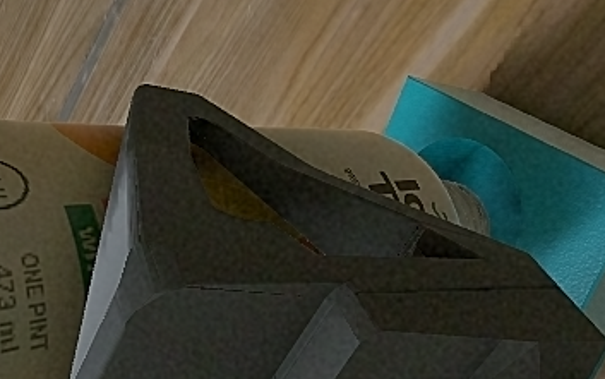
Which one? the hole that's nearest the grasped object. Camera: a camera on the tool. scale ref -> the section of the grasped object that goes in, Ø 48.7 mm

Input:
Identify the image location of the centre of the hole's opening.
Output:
(453, 210)
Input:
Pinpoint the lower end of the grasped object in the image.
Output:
(447, 228)
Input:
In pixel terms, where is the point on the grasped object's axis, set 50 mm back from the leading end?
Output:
(360, 243)
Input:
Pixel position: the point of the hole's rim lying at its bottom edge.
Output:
(458, 284)
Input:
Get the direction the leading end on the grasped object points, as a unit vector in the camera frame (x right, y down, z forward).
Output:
[0.67, 0.01, 0.75]
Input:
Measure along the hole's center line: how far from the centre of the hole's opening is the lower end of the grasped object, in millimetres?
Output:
1.5 mm
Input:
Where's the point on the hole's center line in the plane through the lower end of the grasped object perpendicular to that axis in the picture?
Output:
(451, 210)
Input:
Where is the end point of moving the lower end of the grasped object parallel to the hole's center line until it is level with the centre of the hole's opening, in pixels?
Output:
(450, 228)
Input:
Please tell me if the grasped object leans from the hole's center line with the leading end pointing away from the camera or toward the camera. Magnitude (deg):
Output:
away, 1.4°
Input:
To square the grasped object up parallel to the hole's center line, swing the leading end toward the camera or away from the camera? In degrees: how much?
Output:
toward, 1.4°
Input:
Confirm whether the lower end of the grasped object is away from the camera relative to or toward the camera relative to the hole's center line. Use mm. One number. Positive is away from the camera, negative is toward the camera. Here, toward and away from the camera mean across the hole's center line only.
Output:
+1.8
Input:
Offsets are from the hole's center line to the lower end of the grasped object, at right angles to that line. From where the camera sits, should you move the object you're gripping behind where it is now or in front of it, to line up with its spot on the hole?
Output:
In front
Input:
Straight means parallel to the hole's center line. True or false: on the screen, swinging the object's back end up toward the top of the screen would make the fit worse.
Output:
False
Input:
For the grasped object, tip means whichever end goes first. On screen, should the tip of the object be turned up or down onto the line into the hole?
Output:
down
